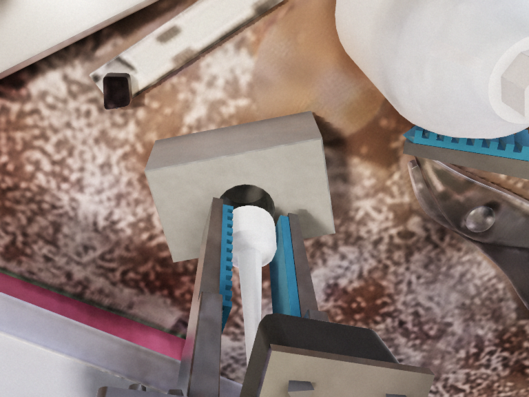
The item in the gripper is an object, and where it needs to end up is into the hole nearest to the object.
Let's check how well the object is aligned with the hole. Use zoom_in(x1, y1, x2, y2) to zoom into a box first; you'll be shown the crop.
zoom_in(120, 147, 370, 397)
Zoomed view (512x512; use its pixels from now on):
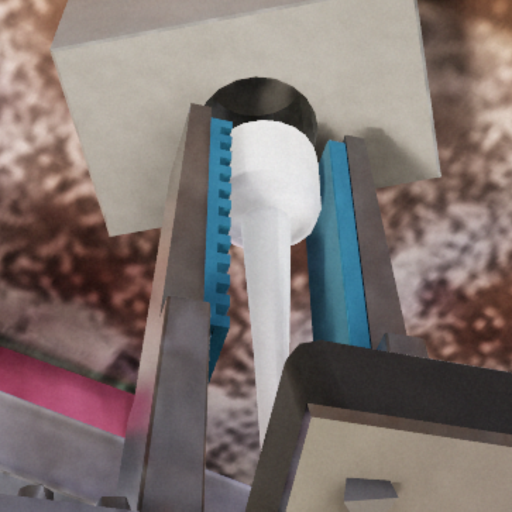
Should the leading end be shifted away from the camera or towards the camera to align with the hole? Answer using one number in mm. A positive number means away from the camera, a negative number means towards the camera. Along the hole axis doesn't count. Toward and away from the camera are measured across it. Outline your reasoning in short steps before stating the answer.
Leading end at (263, 161), hole at (257, 131)
Gap along the axis ≈ 7.8 mm
Pushed straight in, it lands at (262, 140)
Its miss has a component of 9.2 px away from the camera
Scale that way ≈ 4.7 px/mm
Offset = 9.2 / 4.7 = 2.0 mm
Answer: -2.0
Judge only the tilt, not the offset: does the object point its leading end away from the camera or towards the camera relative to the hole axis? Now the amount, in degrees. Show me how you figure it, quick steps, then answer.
If it were straight, the object would be seen about 31° from end-on
It's seen about 41° from end-on
Its rear end leans 41 - 31 = 10° away from the camera, so its leading end points towards the camera
Answer: Towards, 10 degrees
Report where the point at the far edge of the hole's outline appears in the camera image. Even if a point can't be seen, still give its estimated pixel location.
(259, 182)
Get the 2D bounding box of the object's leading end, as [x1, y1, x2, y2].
[209, 119, 316, 200]
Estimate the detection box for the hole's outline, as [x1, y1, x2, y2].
[197, 77, 317, 182]
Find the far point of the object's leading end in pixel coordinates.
(264, 201)
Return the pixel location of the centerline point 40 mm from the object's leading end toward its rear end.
(270, 336)
